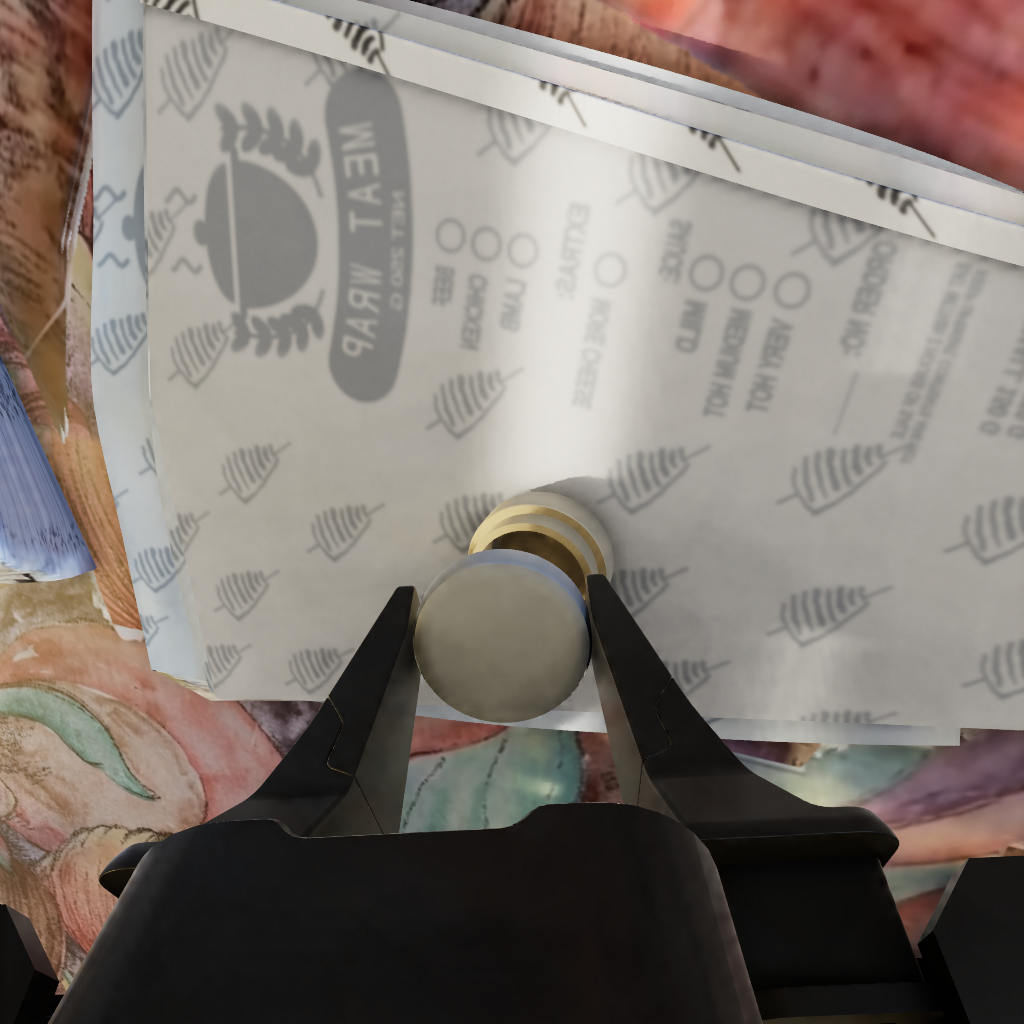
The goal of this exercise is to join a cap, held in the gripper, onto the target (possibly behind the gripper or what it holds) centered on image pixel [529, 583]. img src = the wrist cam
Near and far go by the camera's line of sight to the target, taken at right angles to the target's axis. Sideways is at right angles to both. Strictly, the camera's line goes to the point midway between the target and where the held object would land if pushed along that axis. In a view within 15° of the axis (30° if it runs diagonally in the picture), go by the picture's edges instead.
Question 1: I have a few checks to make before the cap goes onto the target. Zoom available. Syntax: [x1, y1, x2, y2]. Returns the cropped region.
[330, 520, 610, 800]
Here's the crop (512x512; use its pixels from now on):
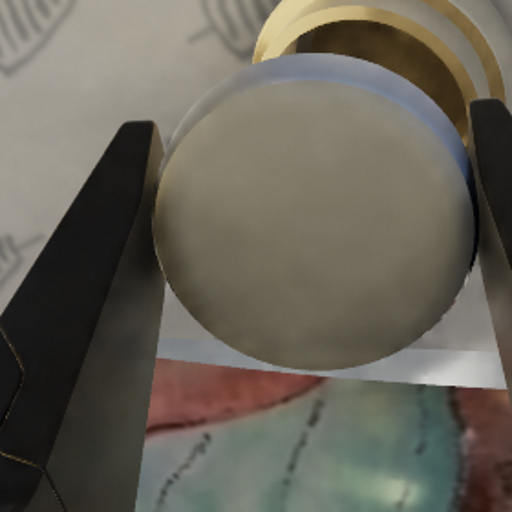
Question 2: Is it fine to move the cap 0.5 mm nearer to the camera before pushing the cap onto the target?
No. That move goes the wrong way. Swing the cap's tail end 10° to the left and 10° further from the camera, pivoting on its leading end. Shift the cap 0.5 mm further from the camera. Then push it straight on.
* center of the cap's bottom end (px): (317, 200)
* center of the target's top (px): (364, 116)
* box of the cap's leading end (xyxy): [160, 51, 476, 339]
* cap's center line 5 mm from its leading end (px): (315, 218)
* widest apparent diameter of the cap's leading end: 316 px
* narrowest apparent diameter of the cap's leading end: 286 px
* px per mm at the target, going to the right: 7.1
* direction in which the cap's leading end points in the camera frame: [0.05, -0.29, 0.96]
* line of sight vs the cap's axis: 26°
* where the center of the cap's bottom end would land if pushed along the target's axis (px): (366, 114)
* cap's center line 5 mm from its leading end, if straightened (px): (306, 220)
